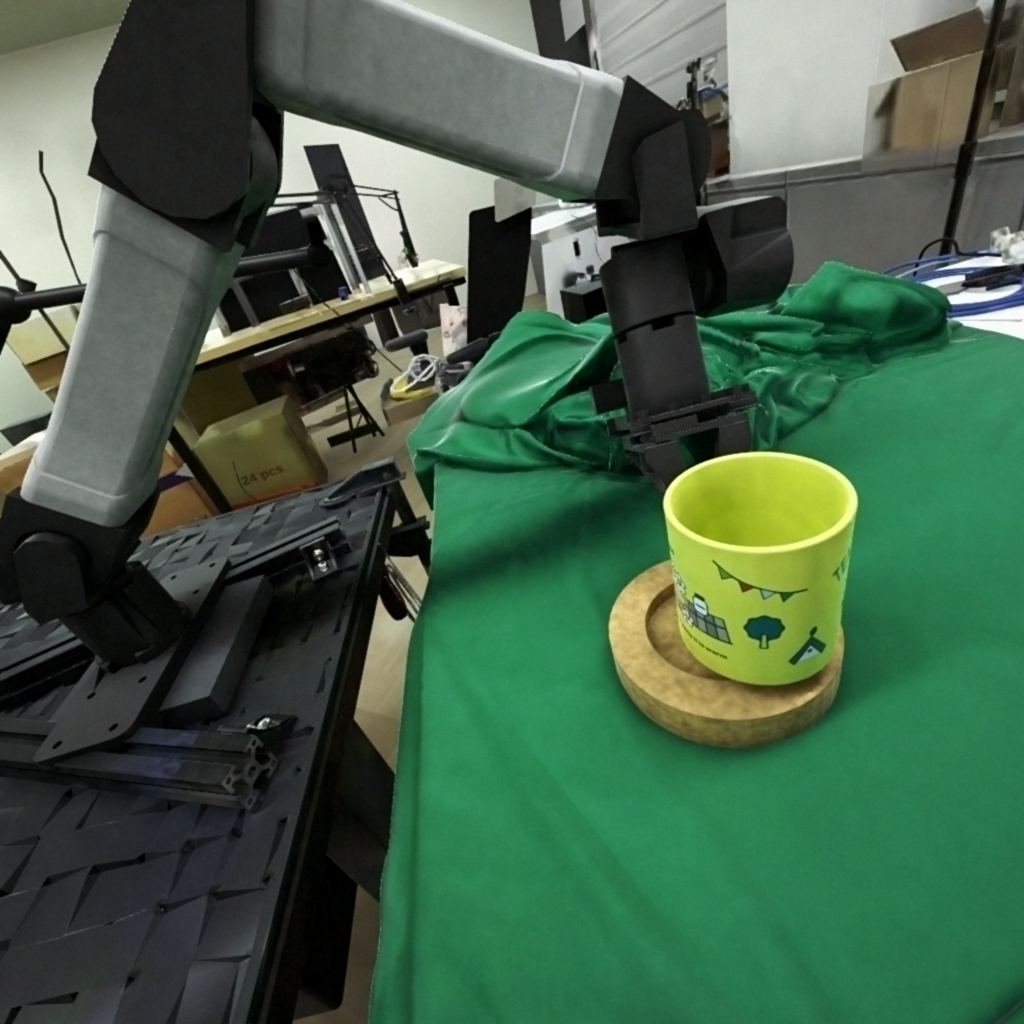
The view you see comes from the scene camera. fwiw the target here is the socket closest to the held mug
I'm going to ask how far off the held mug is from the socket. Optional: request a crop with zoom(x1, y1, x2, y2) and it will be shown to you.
zoom(534, 380, 1024, 870)
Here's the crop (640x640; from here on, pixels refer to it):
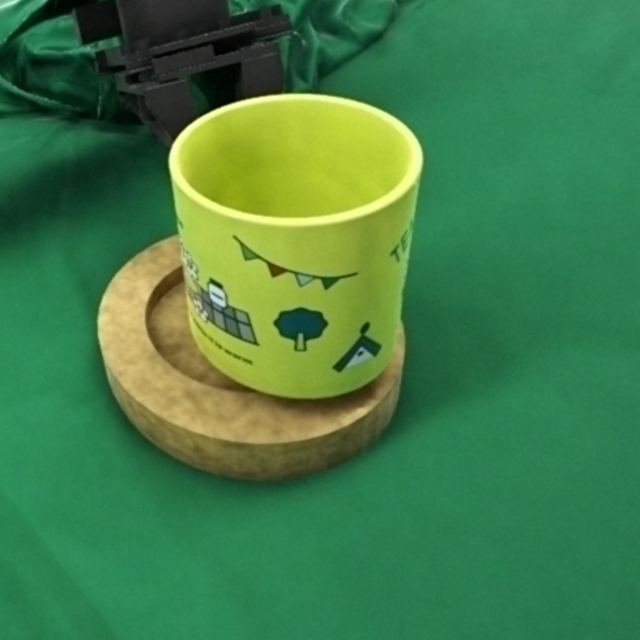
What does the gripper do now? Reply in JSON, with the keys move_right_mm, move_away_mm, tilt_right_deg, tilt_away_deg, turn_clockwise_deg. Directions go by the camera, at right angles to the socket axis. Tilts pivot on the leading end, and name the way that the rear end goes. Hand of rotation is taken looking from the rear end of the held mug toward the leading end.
{"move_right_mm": -21.1, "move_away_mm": 14.5, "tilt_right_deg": 0, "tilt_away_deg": -1, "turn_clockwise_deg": 0}
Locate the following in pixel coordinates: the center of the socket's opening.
(237, 315)
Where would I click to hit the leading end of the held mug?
(286, 323)
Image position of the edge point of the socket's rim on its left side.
(145, 311)
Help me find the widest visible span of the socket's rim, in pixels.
197 px
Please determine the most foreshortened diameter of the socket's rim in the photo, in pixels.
138 px
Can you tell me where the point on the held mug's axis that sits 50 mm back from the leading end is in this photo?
(286, 240)
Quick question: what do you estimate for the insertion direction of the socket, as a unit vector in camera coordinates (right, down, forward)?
[0.26, 0.81, 0.53]
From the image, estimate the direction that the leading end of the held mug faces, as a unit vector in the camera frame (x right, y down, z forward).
[0.26, 0.81, 0.53]
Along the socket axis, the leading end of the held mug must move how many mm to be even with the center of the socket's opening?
12.1 mm
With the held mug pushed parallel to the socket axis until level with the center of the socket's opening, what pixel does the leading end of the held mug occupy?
(286, 341)
